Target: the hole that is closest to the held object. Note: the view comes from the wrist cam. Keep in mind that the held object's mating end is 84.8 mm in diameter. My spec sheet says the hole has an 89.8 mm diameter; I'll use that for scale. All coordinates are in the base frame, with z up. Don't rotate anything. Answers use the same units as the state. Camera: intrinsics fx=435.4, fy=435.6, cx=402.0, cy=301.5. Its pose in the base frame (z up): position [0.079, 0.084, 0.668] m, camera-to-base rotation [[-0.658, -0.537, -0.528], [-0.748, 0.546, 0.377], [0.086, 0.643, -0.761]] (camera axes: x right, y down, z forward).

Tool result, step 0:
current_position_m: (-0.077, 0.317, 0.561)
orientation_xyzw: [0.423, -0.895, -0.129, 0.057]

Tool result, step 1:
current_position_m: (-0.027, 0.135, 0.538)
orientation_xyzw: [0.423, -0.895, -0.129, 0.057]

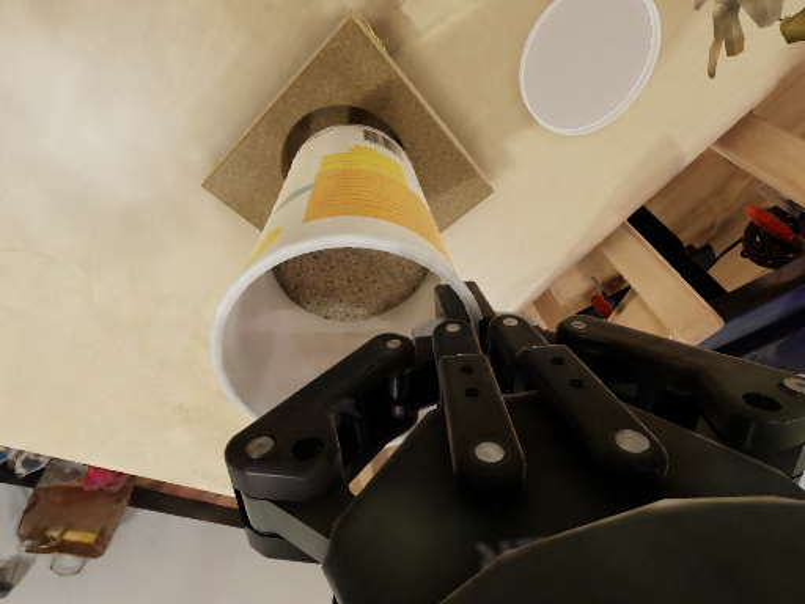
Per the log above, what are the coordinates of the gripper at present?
(-0.027, 0.135, 0.538)

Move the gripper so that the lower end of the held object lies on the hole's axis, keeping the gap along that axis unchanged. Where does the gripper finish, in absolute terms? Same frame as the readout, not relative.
(-0.022, 0.138, 0.538)

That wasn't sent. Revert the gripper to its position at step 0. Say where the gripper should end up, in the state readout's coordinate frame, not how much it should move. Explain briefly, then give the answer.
Now at (-0.027, 0.135, 0.538)
Move by (-0.050, 0.182, 0.023)
x: -0.027 - 0.050 = -0.077
y: 0.135 + 0.182 = 0.317
z: 0.538 + 0.023 = 0.561
Answer: (-0.077, 0.317, 0.561)
